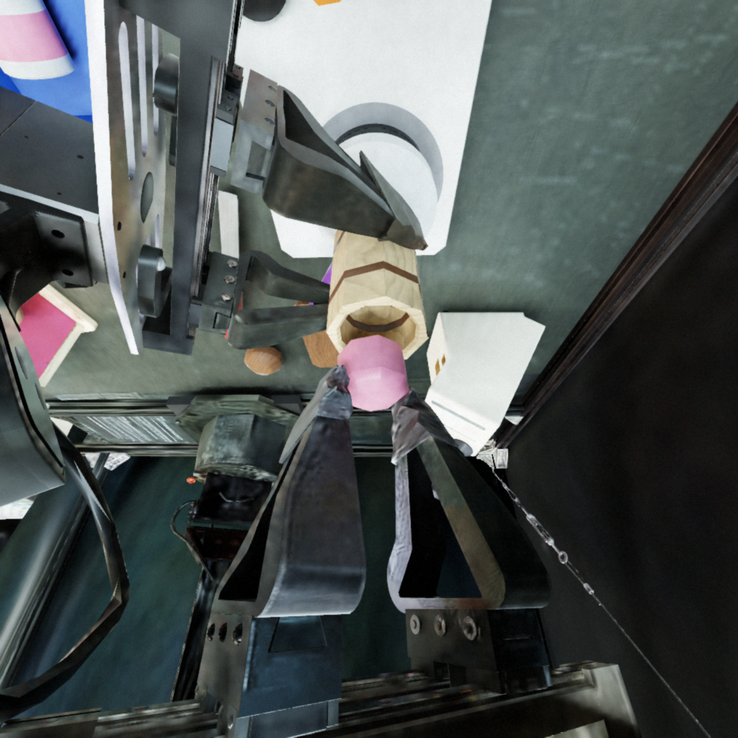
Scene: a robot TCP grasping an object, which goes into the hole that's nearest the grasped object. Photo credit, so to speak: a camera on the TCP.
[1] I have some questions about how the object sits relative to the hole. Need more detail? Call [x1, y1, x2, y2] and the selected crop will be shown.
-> [280, 260, 440, 420]
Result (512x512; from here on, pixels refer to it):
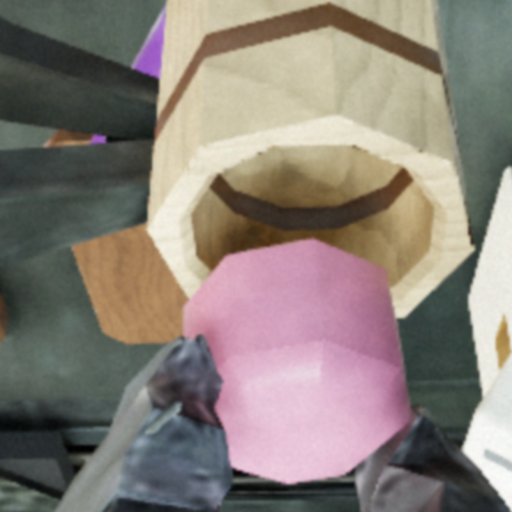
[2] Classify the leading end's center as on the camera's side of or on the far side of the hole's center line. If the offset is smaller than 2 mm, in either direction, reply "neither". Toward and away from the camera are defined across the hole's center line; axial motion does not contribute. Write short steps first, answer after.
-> Leading end at (290, 289), hole at (314, 239)
Gap along the axis ≈ 5.9 mm
Pushed straight in, it lands at (290, 256)
Its miss has a component of 16.1 px away from the camera
Scale that way ≈ 4.72 px/mm
Offset = 16.1 / 4.72 = 3.4 mm
Final answer: far side
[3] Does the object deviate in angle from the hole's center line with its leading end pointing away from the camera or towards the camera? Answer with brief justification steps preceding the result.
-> If it were straight, the object would be seen about 51° from end-on
It's seen about 49° from end-on
Its back end leans 51 - 49 = 2° towards the camera, so its leading end points away from the camera
Final answer: away
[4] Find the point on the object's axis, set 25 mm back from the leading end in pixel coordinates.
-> (302, 442)
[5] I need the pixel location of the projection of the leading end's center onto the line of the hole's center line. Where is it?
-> (314, 273)
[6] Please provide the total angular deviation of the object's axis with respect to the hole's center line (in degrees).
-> 4°
